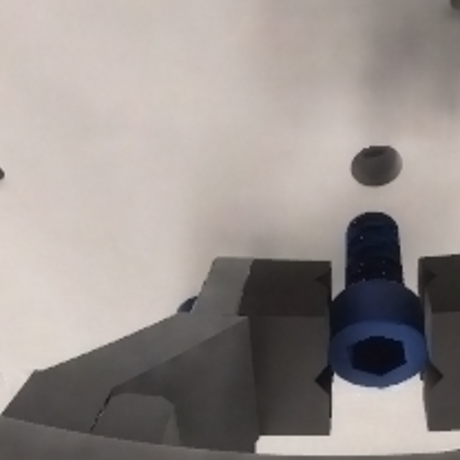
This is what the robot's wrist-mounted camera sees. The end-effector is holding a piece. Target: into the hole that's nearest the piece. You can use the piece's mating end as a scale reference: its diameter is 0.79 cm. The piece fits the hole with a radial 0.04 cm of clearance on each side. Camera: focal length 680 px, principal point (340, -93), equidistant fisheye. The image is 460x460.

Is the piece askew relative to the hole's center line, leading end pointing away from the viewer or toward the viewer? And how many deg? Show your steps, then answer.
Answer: If it were straight, the piece would be seen about 43° from end-on
It's seen about 34° from end-on
Its rear end leans 43 - 34 = 9° toward the viewer, so its leading end points away from the viewer
Answer: away, 9 degrees

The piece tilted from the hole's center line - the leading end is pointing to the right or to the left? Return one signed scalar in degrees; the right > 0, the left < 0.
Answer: 5

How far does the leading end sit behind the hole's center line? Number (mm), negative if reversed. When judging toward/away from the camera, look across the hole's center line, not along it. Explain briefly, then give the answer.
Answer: Leading end at (372, 230), hole at (377, 166)
Gap along the axis ≈ 15.4 mm
Pushed straight in, it lands at (359, 172)
Its miss has a component of 1.6 px away from the viewer
Scale that way ≈ 4.54 px/mm
Offset = 1.6 / 4.54 = 0.4 mm
Answer: 0.4
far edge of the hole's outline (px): (381, 185)
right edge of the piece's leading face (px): (397, 226)
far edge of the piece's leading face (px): (376, 250)
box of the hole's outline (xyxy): [351, 145, 402, 186]
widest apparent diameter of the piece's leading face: 52 px
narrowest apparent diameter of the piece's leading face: 41 px
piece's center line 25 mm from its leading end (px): (377, 340)
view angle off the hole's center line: 38 degrees
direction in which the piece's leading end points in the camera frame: [0.02, -0.12, 0.99]
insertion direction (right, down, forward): [-0.10, -0.25, 0.96]
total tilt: 10 degrees
